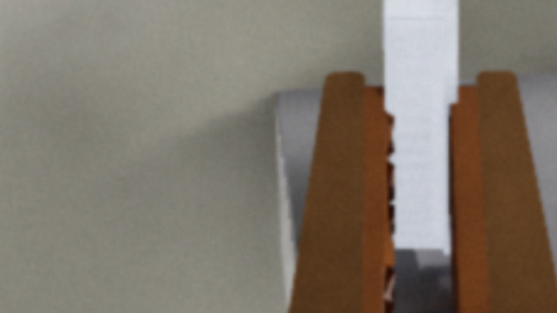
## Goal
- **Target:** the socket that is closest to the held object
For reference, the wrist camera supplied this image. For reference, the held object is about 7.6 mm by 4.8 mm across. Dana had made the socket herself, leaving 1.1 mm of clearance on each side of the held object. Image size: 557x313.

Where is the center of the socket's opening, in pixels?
(461, 258)
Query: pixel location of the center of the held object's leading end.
(421, 242)
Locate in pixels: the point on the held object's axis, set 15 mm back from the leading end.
(421, 130)
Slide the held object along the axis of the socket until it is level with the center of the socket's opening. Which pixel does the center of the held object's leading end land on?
(421, 257)
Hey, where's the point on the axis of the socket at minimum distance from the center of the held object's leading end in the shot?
(461, 243)
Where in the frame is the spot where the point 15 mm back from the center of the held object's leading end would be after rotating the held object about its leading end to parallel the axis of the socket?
(421, 122)
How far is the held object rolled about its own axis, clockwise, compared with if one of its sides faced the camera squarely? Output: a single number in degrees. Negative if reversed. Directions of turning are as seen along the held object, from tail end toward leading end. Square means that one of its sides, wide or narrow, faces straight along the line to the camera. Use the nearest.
+0.6
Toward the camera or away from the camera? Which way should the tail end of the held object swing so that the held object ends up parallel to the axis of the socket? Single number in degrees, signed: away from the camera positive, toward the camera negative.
+7.2
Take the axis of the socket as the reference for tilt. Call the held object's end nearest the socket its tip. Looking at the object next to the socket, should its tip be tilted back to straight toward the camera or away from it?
Its tip should be tilted back toward the camera.
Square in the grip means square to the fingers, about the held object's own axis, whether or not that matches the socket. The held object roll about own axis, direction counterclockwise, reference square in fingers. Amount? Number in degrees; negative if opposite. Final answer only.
-1.4
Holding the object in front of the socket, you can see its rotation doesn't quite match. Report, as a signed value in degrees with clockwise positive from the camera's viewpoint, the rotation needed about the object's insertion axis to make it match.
-8.6 degrees
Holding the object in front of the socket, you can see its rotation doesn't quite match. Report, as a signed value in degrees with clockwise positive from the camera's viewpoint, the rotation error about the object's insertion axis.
+8.6 degrees
